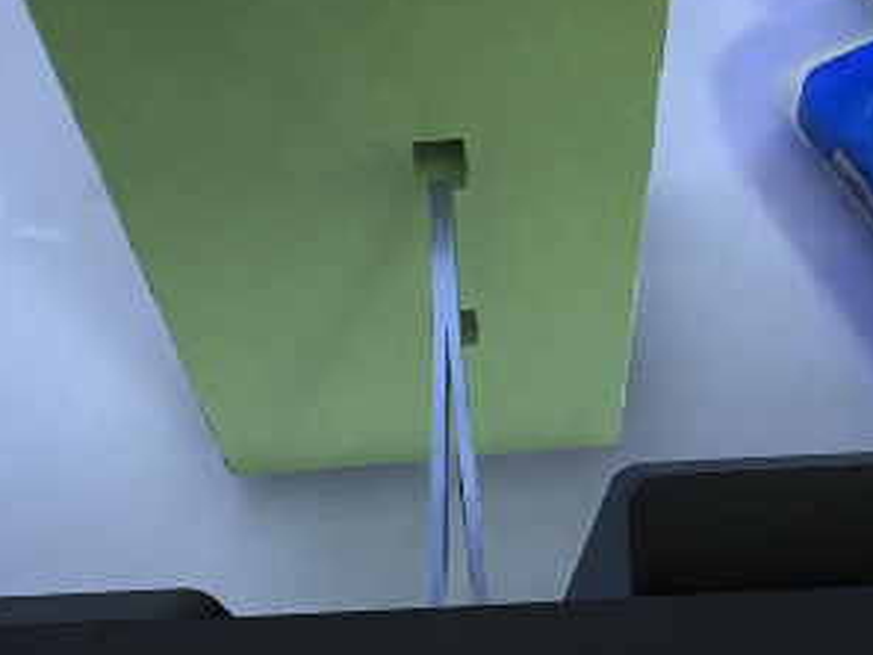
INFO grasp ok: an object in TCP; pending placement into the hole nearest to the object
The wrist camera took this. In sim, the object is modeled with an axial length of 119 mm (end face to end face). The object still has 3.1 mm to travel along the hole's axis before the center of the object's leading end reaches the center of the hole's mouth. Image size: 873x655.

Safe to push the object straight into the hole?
Not yet. Tilt the object's tail end 8° away from the camera, pivoting on its leading end. Move the object 1.8 mm away from the camera. Then guide it straight in.
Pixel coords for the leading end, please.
[440, 187]
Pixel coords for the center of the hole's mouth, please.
[439, 166]
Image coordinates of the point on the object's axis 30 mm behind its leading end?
[456, 506]
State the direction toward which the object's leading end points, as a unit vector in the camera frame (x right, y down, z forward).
[-0.05, -0.74, 0.67]
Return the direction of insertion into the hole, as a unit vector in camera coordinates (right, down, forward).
[-0.07, -0.82, 0.57]
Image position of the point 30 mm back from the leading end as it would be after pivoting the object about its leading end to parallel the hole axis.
[466, 524]
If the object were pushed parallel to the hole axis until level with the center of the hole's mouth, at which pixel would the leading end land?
[438, 157]
